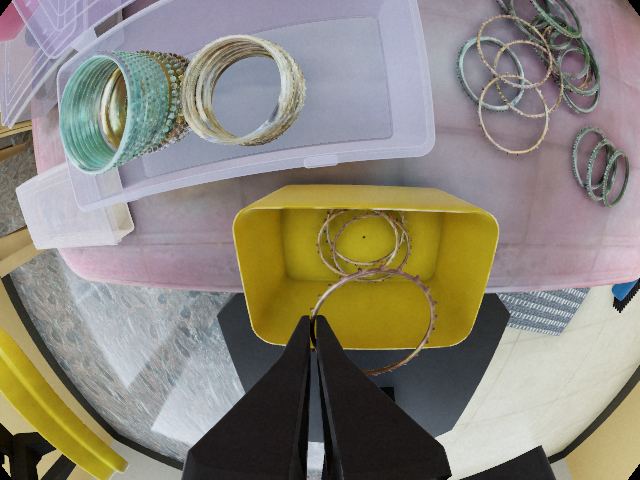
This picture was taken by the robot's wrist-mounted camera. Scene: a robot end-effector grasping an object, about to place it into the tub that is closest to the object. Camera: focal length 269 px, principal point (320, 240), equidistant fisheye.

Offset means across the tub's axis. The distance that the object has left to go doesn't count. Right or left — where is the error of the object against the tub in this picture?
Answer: Right
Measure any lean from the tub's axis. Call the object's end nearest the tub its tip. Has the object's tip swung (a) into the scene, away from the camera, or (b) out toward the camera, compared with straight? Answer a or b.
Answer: a
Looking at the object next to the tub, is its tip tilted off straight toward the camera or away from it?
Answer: Its tip is tilted off away from the camera.
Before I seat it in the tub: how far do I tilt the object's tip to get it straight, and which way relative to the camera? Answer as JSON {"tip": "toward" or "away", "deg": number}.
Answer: {"tip": "toward", "deg": 7}
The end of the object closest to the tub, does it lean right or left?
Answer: It leans left.
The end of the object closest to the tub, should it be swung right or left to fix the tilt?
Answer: It should be swung right.
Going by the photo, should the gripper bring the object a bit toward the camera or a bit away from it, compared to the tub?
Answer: A bit toward the camera, 5.9 mm.
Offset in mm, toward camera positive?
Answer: -5.9 mm
